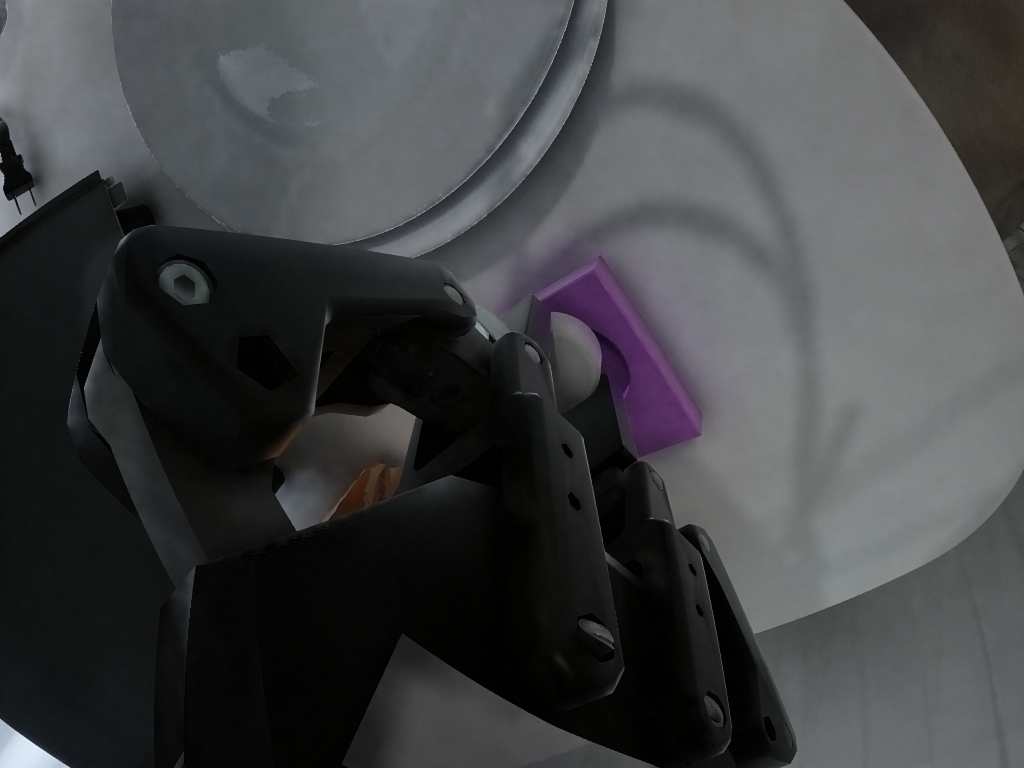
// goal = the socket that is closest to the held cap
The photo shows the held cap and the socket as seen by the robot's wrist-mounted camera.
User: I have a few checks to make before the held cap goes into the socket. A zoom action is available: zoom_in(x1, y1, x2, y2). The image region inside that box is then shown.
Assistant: zoom_in(420, 190, 670, 440)
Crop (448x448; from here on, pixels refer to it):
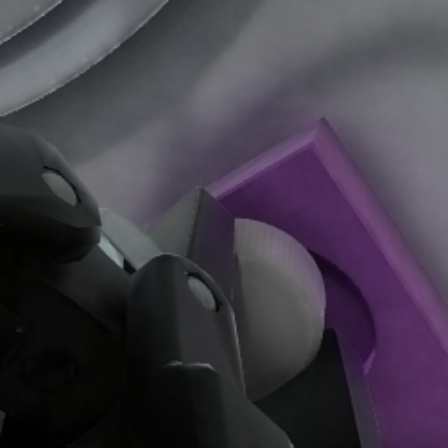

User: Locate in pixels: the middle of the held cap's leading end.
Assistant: (234, 298)

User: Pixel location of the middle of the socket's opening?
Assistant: (274, 331)

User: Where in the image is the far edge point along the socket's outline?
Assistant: (241, 401)

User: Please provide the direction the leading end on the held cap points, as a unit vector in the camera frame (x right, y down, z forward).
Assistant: [0.11, -0.56, 0.82]

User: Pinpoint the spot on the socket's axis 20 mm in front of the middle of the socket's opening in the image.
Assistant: (245, 403)

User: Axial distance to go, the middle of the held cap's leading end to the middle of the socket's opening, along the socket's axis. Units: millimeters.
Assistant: 5 mm

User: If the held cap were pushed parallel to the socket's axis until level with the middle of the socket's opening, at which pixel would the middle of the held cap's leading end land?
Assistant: (241, 284)

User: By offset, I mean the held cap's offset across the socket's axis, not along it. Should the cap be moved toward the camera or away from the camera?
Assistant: away from the camera

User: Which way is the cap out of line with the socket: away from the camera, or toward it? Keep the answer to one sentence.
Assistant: It is out of line toward the camera.

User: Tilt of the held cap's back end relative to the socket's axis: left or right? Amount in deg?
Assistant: Right, 11°

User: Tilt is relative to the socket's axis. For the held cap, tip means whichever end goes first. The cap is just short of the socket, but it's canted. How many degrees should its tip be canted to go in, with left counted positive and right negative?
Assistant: -11°

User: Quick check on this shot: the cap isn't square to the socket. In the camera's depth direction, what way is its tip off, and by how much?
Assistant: Away from the camera, 5°

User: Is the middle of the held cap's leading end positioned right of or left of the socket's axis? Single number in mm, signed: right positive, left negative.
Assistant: -8

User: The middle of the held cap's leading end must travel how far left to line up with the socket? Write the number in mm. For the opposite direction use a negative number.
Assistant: -8
